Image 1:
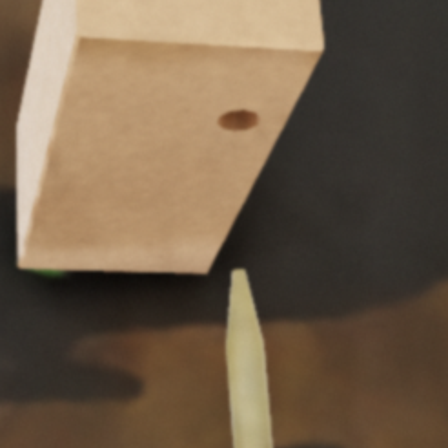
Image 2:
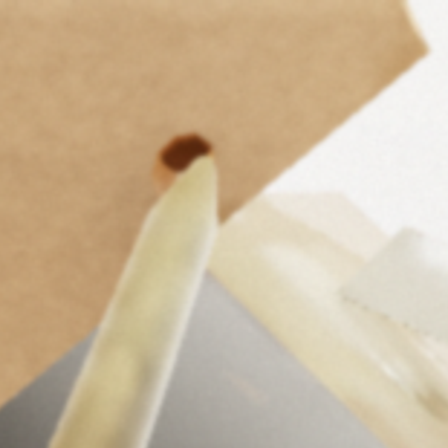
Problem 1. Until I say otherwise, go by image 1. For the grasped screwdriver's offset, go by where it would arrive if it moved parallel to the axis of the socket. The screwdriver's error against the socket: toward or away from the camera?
Toward
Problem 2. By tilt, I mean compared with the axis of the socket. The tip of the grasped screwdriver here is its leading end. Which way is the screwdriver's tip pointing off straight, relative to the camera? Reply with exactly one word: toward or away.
toward
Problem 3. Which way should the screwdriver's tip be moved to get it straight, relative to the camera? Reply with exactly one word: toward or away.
away
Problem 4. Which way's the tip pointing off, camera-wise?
Toward the camera.
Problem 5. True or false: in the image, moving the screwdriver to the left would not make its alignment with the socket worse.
False
